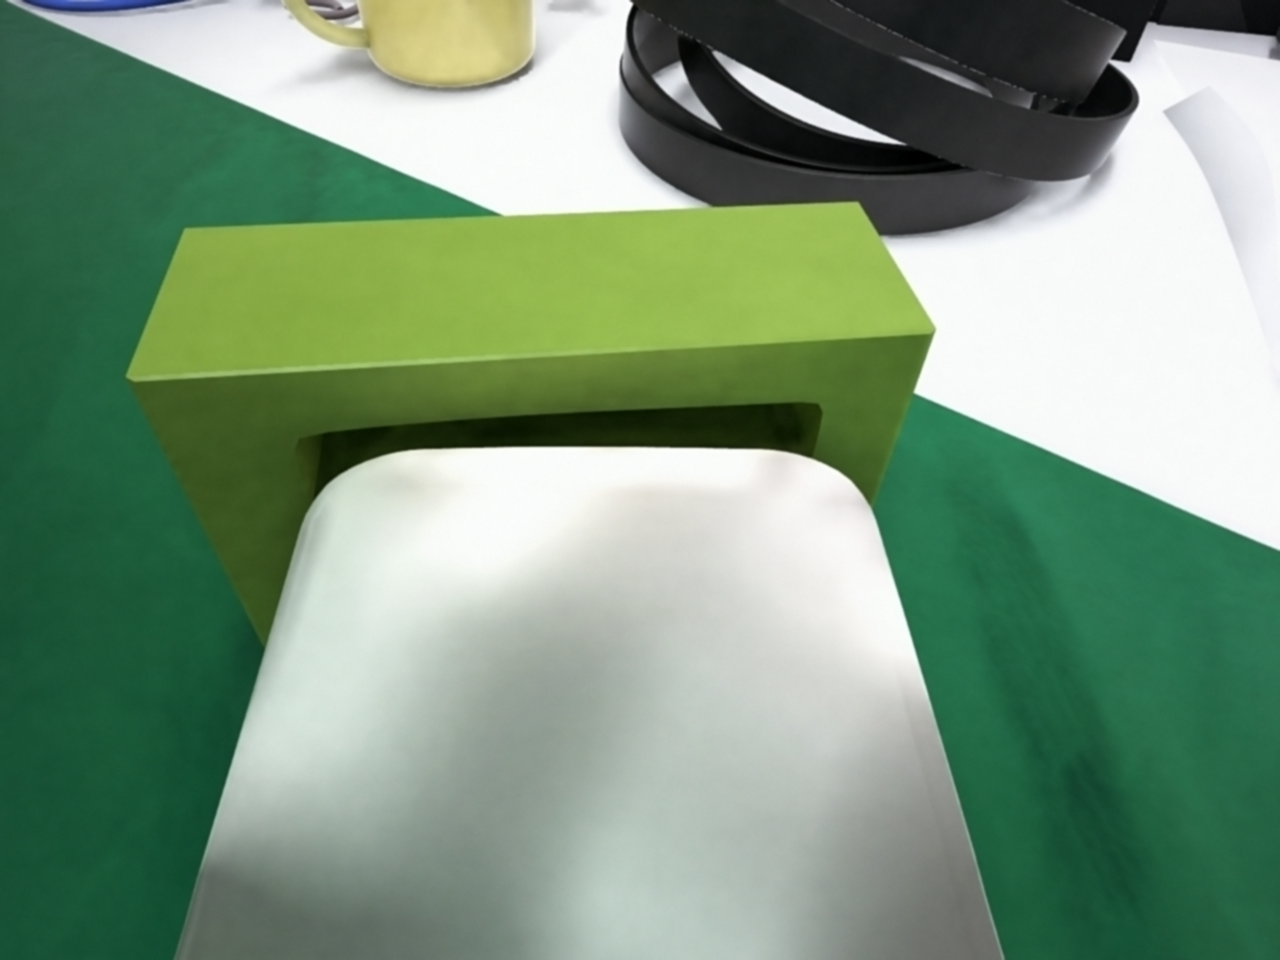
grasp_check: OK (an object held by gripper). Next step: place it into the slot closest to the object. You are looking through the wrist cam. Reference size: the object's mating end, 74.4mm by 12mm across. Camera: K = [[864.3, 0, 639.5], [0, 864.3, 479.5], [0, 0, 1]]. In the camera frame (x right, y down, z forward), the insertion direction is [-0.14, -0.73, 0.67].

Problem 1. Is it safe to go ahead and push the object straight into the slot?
Not yet. Swing the object's tail end 5.5° right, pivoting on its leading end. Shift the object 0.31 cm left and 0.48 cm away from the camera. Then slide it straight in.

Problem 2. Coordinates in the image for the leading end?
(592, 469)

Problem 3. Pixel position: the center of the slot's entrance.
(569, 452)

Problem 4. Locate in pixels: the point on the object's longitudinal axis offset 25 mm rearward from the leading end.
(594, 616)

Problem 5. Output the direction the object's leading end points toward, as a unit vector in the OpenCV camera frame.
[-0.05, -0.73, 0.69]

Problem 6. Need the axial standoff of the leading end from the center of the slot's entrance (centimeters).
0.87

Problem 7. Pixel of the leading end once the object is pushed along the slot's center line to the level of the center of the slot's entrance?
(586, 427)
